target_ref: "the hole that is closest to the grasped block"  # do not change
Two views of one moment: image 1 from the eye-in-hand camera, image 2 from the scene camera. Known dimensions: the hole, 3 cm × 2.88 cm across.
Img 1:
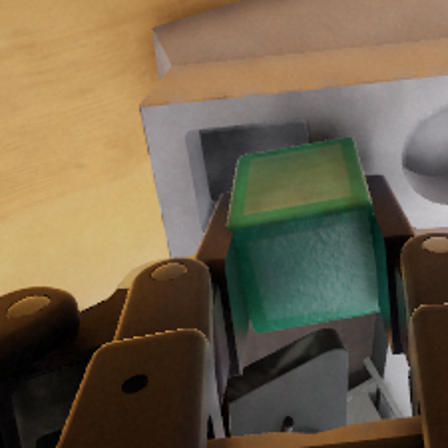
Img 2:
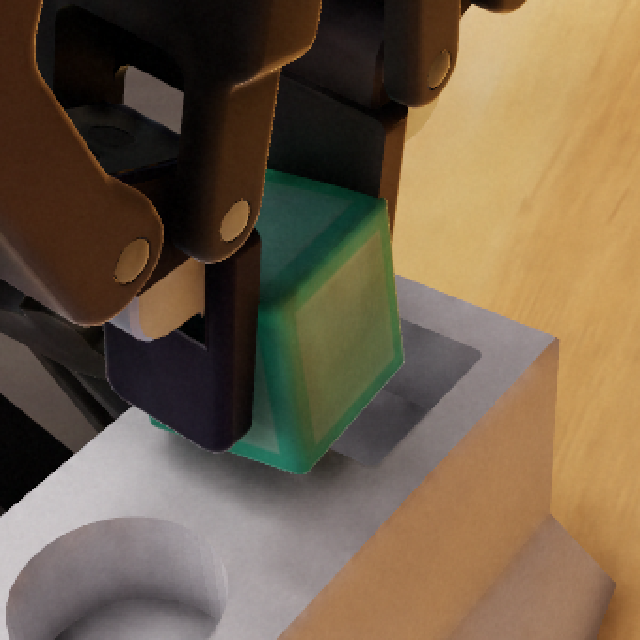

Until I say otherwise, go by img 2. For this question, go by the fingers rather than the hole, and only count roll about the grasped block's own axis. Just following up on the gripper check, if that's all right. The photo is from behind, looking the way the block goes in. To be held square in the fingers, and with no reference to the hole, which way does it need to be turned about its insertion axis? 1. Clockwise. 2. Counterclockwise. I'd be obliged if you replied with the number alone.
1

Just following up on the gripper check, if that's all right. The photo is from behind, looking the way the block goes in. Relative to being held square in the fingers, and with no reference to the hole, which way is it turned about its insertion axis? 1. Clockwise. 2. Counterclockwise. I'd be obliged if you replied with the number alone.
2

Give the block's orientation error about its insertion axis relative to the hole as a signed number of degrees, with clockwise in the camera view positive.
-4°

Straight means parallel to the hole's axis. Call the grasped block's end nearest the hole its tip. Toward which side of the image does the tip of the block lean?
Right

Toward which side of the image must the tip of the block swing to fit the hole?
Left

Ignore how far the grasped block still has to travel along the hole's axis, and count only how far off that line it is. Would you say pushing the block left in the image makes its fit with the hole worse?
Yes

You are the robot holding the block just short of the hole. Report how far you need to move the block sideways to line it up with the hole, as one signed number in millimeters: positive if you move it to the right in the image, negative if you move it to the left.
+11.1 mm

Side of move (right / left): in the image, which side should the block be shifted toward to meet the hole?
Right

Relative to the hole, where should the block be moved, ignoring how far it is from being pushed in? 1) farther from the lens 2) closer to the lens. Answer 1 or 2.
1

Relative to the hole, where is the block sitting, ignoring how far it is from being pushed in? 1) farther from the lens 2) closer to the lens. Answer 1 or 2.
2

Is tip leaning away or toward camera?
toward

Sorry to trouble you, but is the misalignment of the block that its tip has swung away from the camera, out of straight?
No

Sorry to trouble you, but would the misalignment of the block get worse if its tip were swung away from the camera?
No
